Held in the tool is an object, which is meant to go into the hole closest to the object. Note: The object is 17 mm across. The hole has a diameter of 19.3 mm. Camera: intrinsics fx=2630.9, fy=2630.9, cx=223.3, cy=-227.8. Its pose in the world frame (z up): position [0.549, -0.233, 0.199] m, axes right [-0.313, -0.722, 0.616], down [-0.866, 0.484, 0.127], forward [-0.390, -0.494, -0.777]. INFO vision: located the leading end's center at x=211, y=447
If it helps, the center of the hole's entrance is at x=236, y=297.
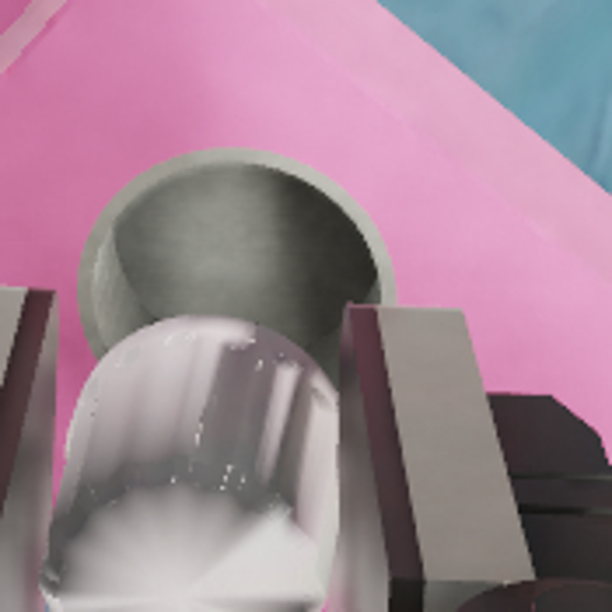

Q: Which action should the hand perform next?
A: Tilt the object's tail end 2.8 degrees away from the camera, pivoting on its leading end. Shift the object 1.6 mm towards the camera. Then guide it straight in.
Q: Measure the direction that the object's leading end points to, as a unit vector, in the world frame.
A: [-0.24, -0.64, -0.73]
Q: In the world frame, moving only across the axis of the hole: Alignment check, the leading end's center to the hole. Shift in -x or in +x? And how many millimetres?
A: +x, 1.5 mm
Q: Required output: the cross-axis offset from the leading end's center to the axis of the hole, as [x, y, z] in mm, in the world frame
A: [1.5, -0.6, 0.2]
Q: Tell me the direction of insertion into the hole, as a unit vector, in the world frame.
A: [-0.19, -0.66, -0.73]
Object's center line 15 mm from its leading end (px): x=185, y=569
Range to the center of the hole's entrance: 17.8 cm
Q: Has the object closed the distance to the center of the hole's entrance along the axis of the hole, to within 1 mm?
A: No
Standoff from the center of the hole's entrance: 17.3 mm
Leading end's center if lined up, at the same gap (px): x=212, y=423
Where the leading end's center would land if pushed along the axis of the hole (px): x=234, y=319
